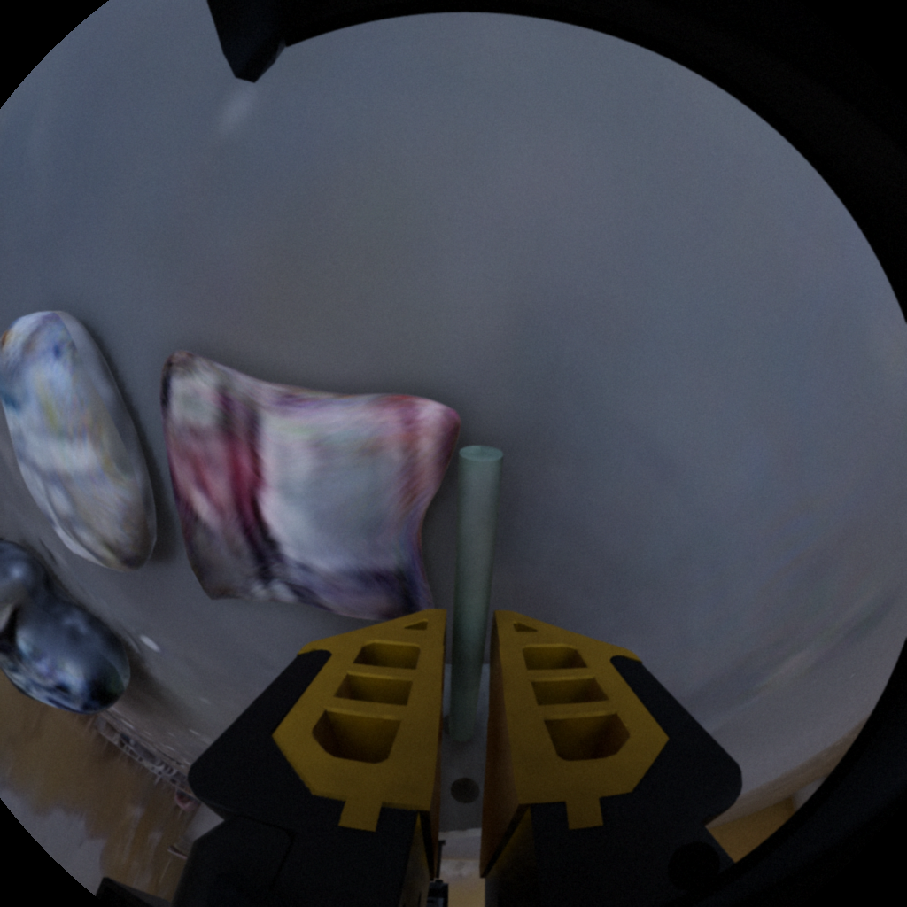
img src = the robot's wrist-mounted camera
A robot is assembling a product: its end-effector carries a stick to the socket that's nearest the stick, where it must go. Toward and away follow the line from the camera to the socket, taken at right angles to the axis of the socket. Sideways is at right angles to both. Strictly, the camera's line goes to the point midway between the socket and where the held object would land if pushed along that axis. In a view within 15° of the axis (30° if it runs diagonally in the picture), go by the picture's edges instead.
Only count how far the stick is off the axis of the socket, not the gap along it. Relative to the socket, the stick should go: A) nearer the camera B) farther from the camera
B
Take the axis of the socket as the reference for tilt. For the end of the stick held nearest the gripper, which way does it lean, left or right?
left
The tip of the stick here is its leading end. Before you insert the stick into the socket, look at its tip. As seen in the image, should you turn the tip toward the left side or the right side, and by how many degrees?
The left side, 14.4 degrees
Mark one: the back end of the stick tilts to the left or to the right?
left
